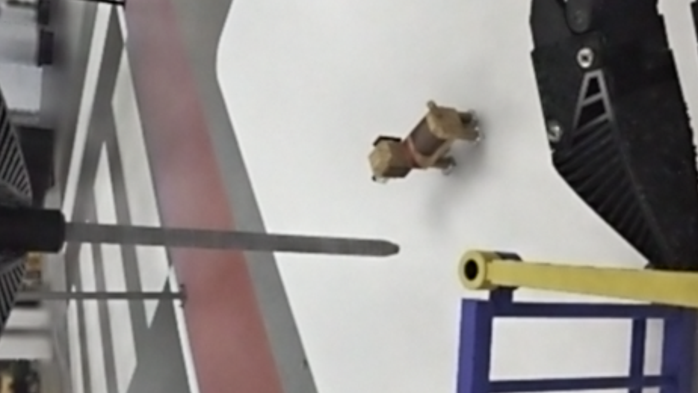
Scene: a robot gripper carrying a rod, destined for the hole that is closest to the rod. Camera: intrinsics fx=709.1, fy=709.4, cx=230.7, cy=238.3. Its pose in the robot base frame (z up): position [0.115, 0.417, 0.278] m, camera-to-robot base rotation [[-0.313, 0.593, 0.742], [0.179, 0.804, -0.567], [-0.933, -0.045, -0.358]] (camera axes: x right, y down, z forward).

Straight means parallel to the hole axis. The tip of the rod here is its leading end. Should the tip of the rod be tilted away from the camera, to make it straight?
Yes
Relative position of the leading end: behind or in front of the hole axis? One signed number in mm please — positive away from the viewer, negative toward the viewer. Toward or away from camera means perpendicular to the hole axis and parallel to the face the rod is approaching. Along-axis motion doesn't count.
4.8
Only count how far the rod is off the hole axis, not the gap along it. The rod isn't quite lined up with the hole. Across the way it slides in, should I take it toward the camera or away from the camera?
toward
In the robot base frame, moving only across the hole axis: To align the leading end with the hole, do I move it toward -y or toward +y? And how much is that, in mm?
+y, 7.7 mm
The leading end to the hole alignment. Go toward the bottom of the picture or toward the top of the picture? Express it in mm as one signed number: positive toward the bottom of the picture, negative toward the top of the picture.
6.0
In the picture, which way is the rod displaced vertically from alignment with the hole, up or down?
Up
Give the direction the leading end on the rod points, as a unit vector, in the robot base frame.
[-0.04, 0.04, -1.00]
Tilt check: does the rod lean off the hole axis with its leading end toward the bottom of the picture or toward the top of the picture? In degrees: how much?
0°
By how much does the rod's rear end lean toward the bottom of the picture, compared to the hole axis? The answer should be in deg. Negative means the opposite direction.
0
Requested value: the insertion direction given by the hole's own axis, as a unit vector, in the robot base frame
[0.00, 0.00, -1.00]
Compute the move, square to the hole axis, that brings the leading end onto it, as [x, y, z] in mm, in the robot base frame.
[-0.3, 7.7, 0.0]
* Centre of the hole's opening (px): [470, 269]
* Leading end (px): [397, 249]
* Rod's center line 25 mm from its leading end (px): [330, 245]
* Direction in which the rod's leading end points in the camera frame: [0.95, 0.05, 0.31]
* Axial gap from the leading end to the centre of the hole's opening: 26.9 mm
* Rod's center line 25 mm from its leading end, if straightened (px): [332, 246]
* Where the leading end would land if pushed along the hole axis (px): [462, 252]
